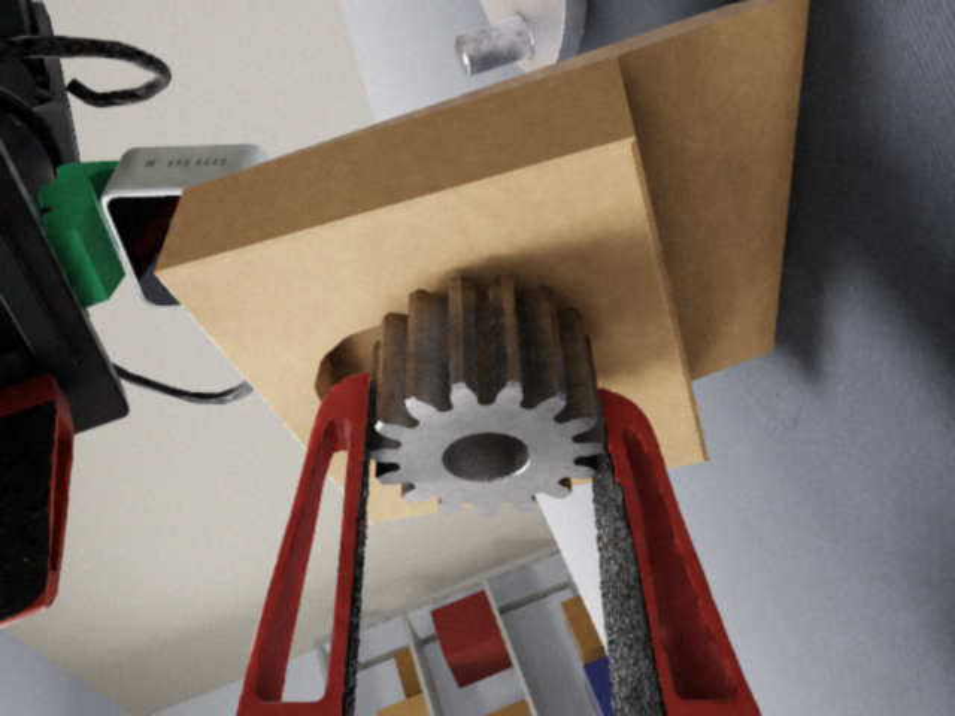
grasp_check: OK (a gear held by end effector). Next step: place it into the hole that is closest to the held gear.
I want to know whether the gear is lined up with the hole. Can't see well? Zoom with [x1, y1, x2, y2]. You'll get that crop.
[230, 40, 780, 590]
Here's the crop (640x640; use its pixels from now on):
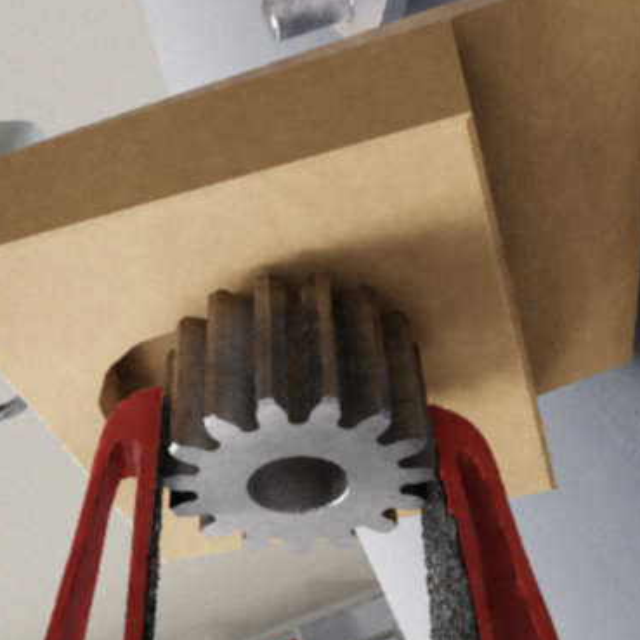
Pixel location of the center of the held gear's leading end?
(292, 359)
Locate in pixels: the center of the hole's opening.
(220, 408)
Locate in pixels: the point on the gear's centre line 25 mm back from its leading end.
(298, 483)
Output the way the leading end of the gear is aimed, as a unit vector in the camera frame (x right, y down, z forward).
[-0.03, -0.76, 0.65]
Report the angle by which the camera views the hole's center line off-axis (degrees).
51 degrees
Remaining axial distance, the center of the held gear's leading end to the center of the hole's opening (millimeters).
2.4 mm
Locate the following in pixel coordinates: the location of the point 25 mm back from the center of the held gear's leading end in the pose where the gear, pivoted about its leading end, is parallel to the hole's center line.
(295, 482)
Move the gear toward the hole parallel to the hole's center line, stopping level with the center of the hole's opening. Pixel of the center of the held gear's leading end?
(292, 348)
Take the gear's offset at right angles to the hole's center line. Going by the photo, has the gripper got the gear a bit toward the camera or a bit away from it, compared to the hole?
A bit toward the camera, 16.5 mm.
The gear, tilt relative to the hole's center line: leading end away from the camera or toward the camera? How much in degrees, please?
0 degrees
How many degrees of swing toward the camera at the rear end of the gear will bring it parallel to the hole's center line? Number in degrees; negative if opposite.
0
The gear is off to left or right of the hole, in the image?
Right
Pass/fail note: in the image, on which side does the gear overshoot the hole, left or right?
Right
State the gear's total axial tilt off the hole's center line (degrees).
1 degree
